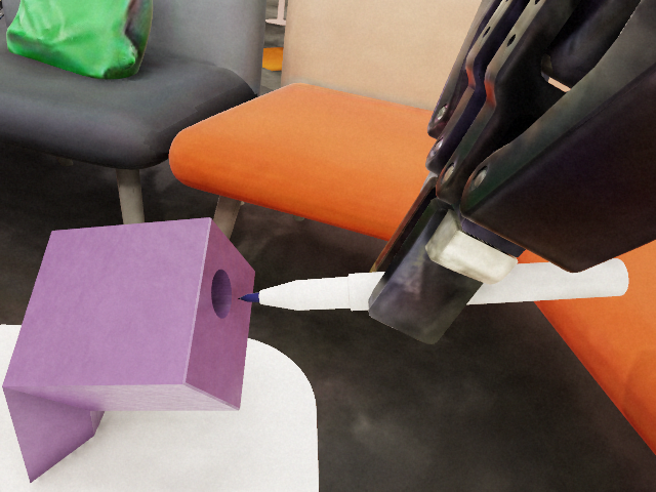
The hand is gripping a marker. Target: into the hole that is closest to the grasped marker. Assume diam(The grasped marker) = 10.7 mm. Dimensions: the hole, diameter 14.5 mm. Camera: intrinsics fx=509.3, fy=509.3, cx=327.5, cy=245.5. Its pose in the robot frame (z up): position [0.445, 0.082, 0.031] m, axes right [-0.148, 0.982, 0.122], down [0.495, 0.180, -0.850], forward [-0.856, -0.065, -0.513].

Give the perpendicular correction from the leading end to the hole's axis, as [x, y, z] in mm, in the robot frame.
[1.0, -0.8, 2.6]
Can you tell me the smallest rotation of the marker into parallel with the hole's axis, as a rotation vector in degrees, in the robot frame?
[3, 1, -5]
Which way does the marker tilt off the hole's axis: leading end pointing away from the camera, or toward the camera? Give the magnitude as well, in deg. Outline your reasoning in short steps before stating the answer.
If it were straight, the marker would be seen about 68° from end-on
It's seen about 74° from end-on
Its tail end leans 74 - 68 = 6° away from the camera, so its leading end points toward the camera
=> Toward, 6°
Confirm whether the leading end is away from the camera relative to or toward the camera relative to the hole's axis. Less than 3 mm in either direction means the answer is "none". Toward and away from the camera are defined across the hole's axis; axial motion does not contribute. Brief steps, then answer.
Leading end at (237, 298), hole at (222, 293)
Gap along the axis ≈ 3.9 mm
Pushed straight in, it lands at (225, 299)
Its miss has a component of 3.2 px away from the camera
Scale that way ≈ 1.38 px/mm
Offset = 3.2 / 1.38 = 2.3 mm
=> none
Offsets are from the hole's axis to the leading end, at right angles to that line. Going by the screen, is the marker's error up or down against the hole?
The error is down on the screen.
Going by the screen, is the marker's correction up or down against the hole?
The correction is up on the screen.
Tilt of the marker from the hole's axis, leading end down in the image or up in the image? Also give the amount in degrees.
0°
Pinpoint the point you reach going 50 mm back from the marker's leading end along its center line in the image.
(406, 288)
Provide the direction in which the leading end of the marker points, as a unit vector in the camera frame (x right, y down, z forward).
[-0.99, 0.07, 0.10]
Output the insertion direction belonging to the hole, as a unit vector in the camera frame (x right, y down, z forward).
[-0.98, 0.07, 0.21]
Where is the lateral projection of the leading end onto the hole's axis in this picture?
(234, 293)
